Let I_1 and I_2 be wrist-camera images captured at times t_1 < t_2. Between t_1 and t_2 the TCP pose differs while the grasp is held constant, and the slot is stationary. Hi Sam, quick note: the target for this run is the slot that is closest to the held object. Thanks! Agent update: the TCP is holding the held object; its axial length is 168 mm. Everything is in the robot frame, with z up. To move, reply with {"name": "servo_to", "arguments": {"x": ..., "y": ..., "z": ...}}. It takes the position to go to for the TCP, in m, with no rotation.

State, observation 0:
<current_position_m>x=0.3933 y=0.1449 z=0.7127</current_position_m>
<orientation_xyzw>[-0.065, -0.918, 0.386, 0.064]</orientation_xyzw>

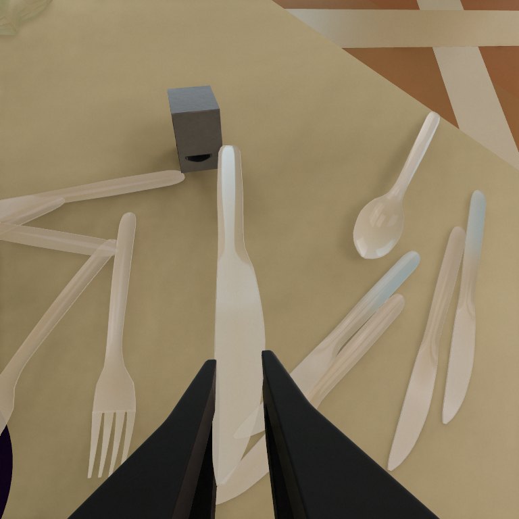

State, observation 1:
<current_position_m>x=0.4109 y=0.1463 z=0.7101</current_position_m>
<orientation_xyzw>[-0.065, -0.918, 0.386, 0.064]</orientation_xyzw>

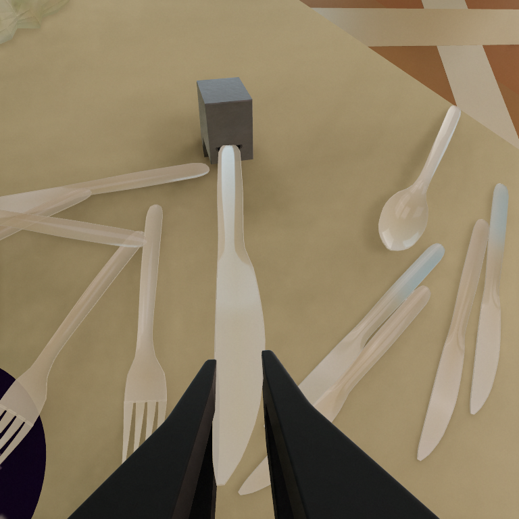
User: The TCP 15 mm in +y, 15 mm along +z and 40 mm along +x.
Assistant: {"name": "servo_to", "arguments": {"x": 0.4509, "y": 0.1613, "z": 0.7251}}

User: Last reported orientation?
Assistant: [-0.065, -0.918, 0.386, 0.064]

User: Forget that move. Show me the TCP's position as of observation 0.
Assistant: x=0.3933 y=0.1449 z=0.7127
